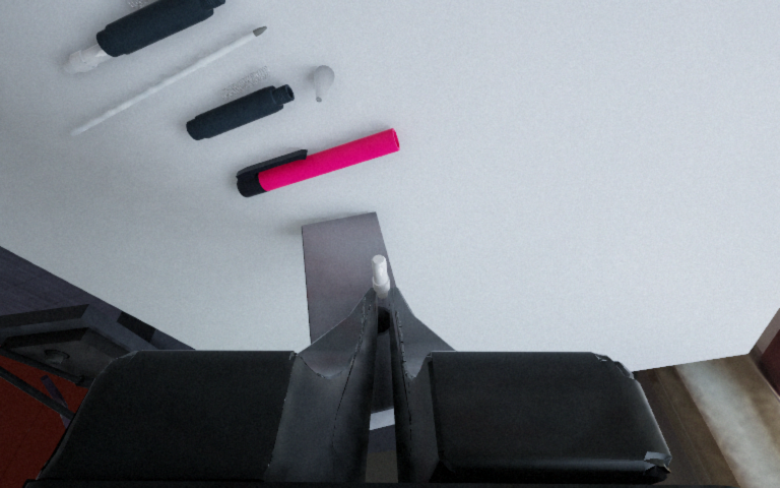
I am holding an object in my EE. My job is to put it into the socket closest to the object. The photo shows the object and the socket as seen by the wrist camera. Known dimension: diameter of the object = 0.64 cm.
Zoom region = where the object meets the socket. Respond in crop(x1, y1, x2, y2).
crop(320, 230, 450, 360)
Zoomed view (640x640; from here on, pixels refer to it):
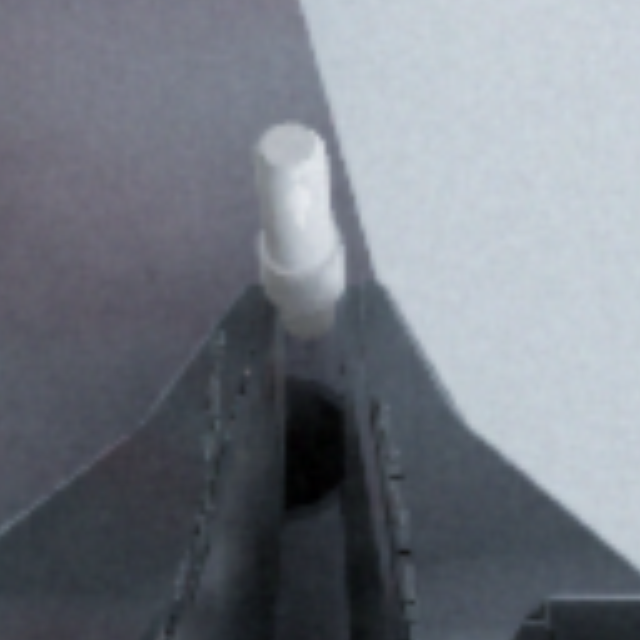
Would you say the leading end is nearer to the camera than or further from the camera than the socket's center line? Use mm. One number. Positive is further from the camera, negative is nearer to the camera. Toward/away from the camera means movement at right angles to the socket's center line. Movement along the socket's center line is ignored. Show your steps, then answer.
Leading end at (307, 315), socket at (285, 447)
Gap along the axis ≈ 15.7 mm
Pushed straight in, it lands at (320, 416)
Its miss has a component of 26.0 px further from the camera
Scale that way ≈ 10.24 px/mm
Offset = 26.0 / 10.24 = 2.5 mm
Answer: 2.5
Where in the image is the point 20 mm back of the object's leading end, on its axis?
(290, 162)
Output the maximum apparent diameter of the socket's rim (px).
136 px
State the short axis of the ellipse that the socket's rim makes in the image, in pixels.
119 px
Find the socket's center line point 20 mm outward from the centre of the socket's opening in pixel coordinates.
(266, 318)
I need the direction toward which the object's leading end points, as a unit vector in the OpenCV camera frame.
[0.05, 0.65, 0.76]
